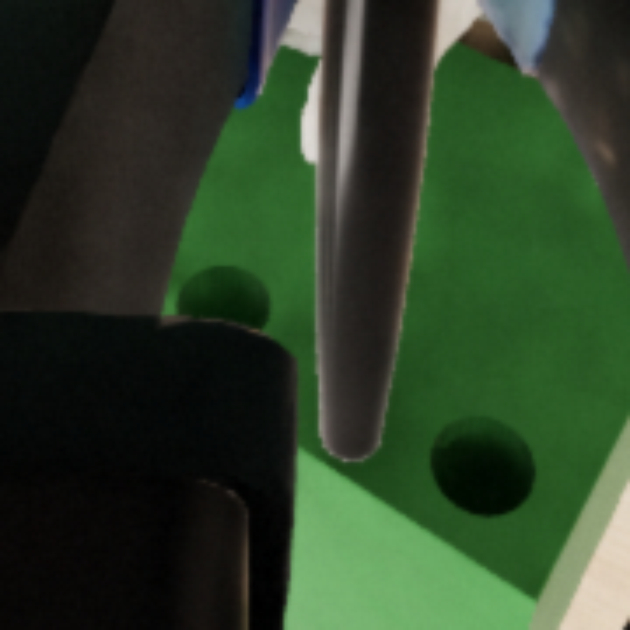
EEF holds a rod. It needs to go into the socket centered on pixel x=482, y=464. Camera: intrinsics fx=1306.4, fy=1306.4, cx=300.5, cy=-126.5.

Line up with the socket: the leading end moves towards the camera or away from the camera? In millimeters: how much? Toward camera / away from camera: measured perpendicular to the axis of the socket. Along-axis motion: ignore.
Away, 9 mm
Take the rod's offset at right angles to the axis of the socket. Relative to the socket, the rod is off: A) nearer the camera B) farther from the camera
A
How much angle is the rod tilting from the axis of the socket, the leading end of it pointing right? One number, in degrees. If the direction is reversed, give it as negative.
2
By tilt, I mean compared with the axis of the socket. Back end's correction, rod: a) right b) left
a
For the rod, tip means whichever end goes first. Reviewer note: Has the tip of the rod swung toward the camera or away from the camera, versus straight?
The tip has swung 11° toward the camera.
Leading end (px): (350,445)
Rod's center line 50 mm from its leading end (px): (375,92)
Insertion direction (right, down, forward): [-0.03, 0.80, 0.60]
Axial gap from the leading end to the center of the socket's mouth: 14 mm
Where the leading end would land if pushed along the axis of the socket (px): (343,506)
